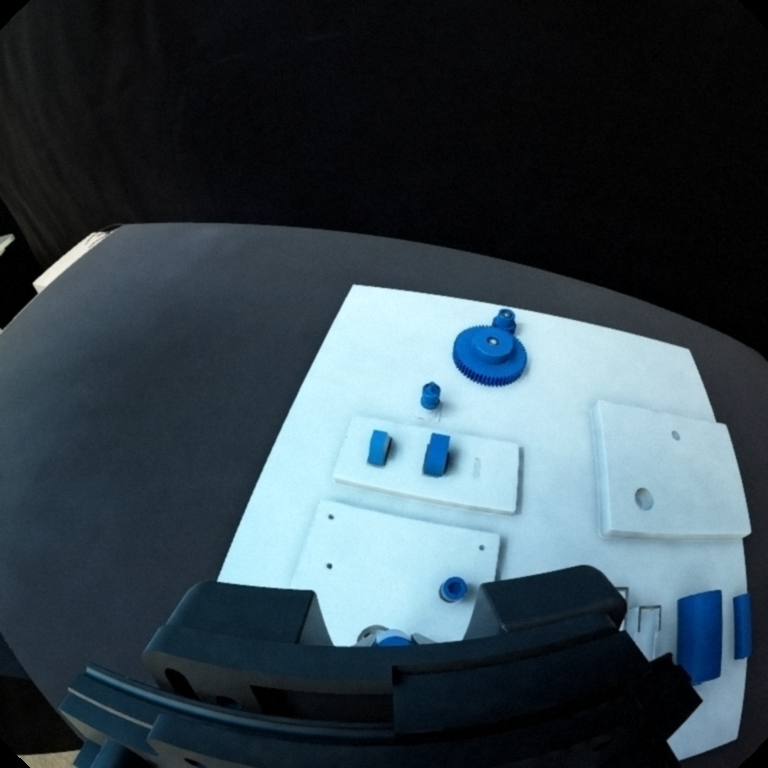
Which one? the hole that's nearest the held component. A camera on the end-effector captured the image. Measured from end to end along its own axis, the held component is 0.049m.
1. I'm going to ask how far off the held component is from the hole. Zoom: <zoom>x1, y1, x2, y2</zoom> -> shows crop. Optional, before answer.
<zoom>330, 590, 450, 710</zoom>
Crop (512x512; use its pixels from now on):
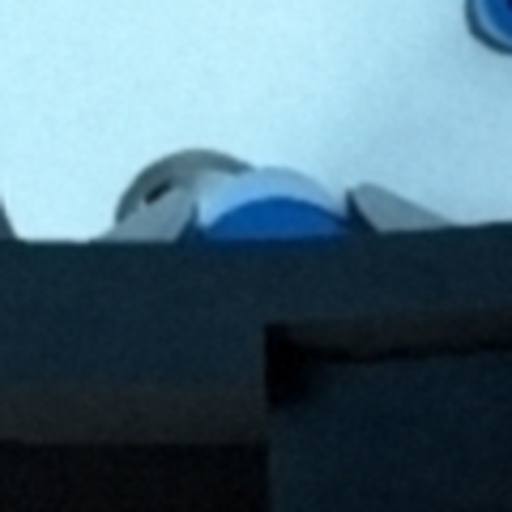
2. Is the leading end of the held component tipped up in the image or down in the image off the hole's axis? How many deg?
3.7 degrees up
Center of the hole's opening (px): (202, 233)
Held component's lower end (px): (272, 229)
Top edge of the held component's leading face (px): (272, 166)
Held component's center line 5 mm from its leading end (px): (272, 233)
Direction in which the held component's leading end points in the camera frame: [0.02, 0.58, 0.81]
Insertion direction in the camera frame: [0.02, 0.63, 0.77]
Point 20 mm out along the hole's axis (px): (194, 239)
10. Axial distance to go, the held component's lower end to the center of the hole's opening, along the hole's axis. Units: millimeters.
Can't tell exactly when looking along the axis: probably 0 to 21 mm. A side view would settle it.
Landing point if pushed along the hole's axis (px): (272, 225)
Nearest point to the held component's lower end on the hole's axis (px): (196, 237)
